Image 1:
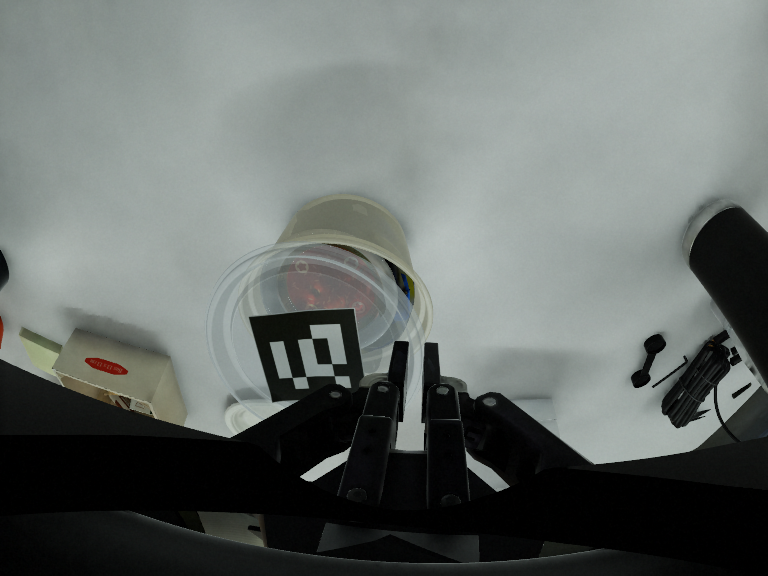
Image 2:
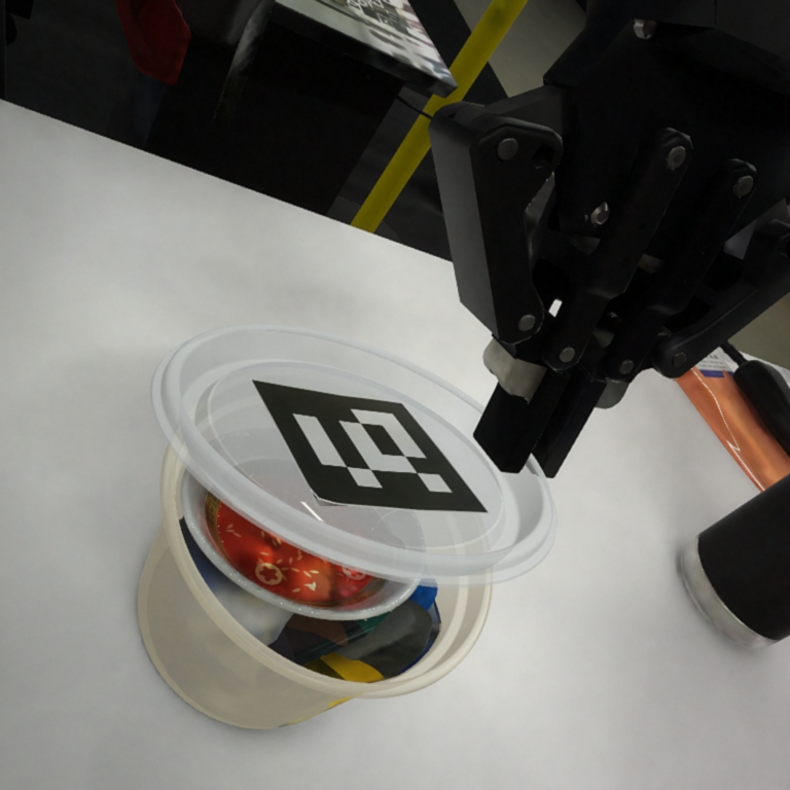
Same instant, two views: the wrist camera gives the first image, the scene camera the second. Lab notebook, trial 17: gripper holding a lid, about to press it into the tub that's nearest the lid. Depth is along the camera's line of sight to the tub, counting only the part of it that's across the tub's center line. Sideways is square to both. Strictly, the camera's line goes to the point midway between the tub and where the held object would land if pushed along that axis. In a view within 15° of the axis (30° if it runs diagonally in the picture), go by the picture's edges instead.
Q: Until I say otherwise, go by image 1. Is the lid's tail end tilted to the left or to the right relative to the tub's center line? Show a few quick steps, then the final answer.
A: Leading end at (311, 348)
10 mm back along its center line: (307, 358)
If it were straight, that would be at (309, 363)
The difference has a component of 2.6 px to the left
At about 1.94 px/mm, that's 2.6 / 1.94 = 1.3 mm
Its tail end leans asin(1.3 / 10) = 7° that way, so its leading end points to the right
Answer: left
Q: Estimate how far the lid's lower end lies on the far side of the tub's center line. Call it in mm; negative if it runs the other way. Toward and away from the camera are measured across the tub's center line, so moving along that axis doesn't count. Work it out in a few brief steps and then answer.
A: Image 1: leading end at (311, 348), tub at (333, 321)
Image 2: leading end at (357, 452), tub at (345, 509)
Let g be the gap along the axis, d the offset away from image 1's camera, and s the offset to the right in image 1
s ≈ -9.0 mm
In image 1 it looks 16.1 mm out along the axis: 0.74 g + 0.68 d + 0.02 s = 16.1
In image 2 it looks 14.2 mm out along the axis: 0.69 g - 0.63 d + 0.36 s = 14.2
Solving: g = 23.6 mm, d = -1.8 mm
Answer: -1.8
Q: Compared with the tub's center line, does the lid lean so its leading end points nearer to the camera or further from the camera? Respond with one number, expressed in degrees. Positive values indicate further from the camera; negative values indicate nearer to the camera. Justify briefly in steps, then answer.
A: Leading end at (311, 348)
10 mm back along its center line: (307, 358)
If it were straight, that would be at (309, 363)
The difference has a component of 3.5 px nearer to the camera
At about 1.15 px/mm, that's 3.5 / 1.15 = 3.0 mm
Its tail end leans asin(3.0 / 10) = 17° that way, so its leading end points further from the camera
Answer: 17
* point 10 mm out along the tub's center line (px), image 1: (331, 334)
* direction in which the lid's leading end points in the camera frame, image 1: [0.09, -0.39, 0.92]
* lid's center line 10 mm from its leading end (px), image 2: (369, 424)
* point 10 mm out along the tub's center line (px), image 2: (361, 492)
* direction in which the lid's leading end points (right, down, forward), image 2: [-0.37, 0.84, 0.40]
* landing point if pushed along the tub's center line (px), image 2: (320, 495)
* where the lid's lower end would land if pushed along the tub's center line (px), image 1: (318, 316)
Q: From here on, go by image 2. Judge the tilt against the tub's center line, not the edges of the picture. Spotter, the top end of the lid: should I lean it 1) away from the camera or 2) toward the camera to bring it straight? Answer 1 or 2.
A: 2
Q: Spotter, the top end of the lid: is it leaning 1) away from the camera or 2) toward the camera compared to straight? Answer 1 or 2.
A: 1
